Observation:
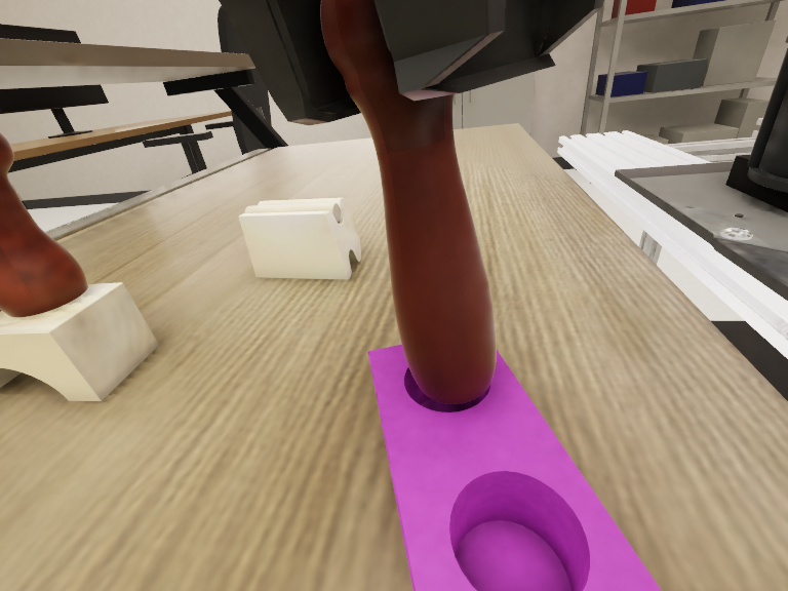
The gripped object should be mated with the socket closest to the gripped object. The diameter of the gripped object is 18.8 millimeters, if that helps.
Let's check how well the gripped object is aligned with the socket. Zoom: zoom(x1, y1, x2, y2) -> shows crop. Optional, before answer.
zoom(270, 10, 730, 470)
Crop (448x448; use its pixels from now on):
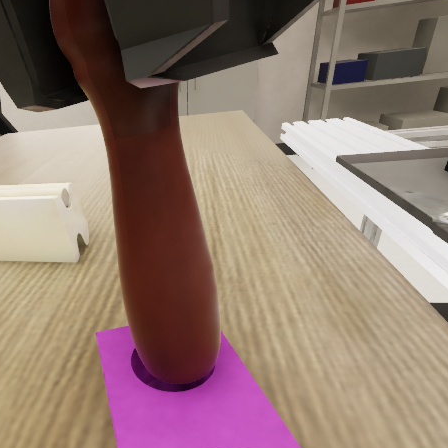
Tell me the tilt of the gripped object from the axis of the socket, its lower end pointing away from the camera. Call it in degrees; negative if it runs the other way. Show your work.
If it were straight, the gripped object would be seen about 46° from end-on
It's seen about 44° from end-on
Its back end leans 46 - 44 = 2° nearer to the camera, so its lower end points further from the camera
Final answer: 2
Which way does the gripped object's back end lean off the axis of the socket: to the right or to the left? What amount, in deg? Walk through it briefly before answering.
Lower end at [180, 356]
50 mm back along its center line: [139, 120]
If it were straight, that would be at [171, 113]
The difference has a component of 32.7 px to the left
At about 6.71 px/mm, that's 32.7 / 6.71 = 4.9 mm
Its back end leans asin(4.9 / 50) = 6° that way, so its lower end points to the right
Final answer: left, 6°
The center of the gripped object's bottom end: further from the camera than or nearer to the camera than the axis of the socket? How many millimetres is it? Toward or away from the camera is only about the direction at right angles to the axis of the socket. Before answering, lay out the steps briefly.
Lower end at [180, 356], socket at [172, 358]
Gap along the axis ≈ 2.0 mm
Pushed straight in, it lands at [180, 362]
Its miss has a component of 4.6 px nearer to the camera
Scale that way ≈ 3.16 px/mm
Offset = 4.6 / 3.16 = 1.5 mm
Final answer: nearer, 1.5 mm
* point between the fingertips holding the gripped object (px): [140, 97]
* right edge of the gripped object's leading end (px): [218, 353]
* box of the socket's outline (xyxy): [130, 330, 215, 391]
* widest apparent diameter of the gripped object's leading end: 75 px
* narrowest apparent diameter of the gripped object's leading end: 55 px
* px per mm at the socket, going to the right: 4.3
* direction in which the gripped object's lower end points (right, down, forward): [0.21, 0.83, 0.52]
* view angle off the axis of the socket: 45°
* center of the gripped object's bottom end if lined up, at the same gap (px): [172, 351]
